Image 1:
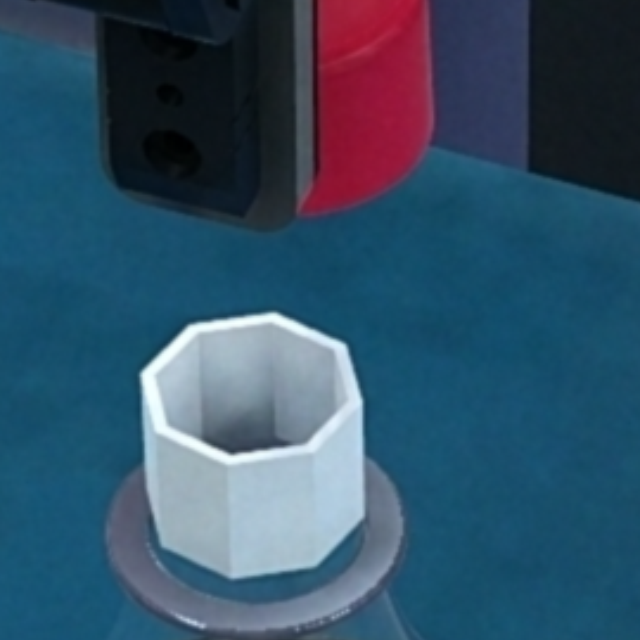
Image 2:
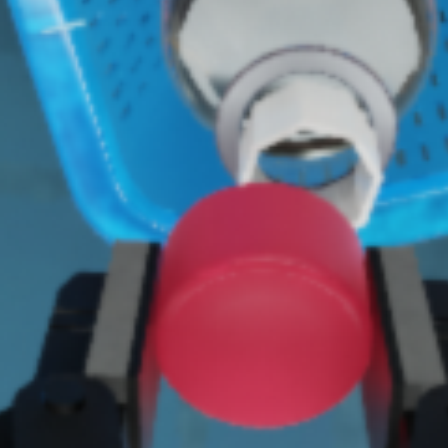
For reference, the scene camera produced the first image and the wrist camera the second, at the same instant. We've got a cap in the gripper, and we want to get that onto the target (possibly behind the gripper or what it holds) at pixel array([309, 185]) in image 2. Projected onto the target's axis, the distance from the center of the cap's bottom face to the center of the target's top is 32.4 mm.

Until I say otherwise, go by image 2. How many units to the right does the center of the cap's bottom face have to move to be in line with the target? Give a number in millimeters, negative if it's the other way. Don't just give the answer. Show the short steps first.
Leading end at (263, 269), target at (309, 185)
Gap along the axis ≈ 32.4 mm
Pushed straight on, it lands at (263, 171)
Its miss has a component of 46.0 px to the left
Scale that way ≈ 5.85 px/mm
Offset = 46.0 / 5.85 = 7.9 mm
Final answer: 7.9
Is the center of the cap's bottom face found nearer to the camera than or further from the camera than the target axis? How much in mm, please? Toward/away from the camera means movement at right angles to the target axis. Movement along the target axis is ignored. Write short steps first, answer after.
Image 2: leading end at (263, 269), target at (309, 185)
Image 1: leading end at (293, 124), target at (251, 387)
Let g be the gap along the axis, d the offset away from image 2's camera, and s the offset to the right in image 2
s ≈ -7.9 mm
In image 2 it looks 12.1 mm out along the axis: 0.47 g + 0.88 d + 0.03 s = 12.1
In image 1 it looks 28.1 mm out along the axis: 0.73 g + 0.21 d - 0.65 s = 28.1
Solving: g = 32.4 mm, d = -3.3 mm
Final answer: 3.3 mm nearer
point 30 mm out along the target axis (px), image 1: (244, 182)
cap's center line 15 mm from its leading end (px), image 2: (263, 327)
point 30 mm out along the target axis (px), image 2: (315, 277)
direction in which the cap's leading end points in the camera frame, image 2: [-0.01, -0.30, 0.95]
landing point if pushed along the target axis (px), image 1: (299, 346)
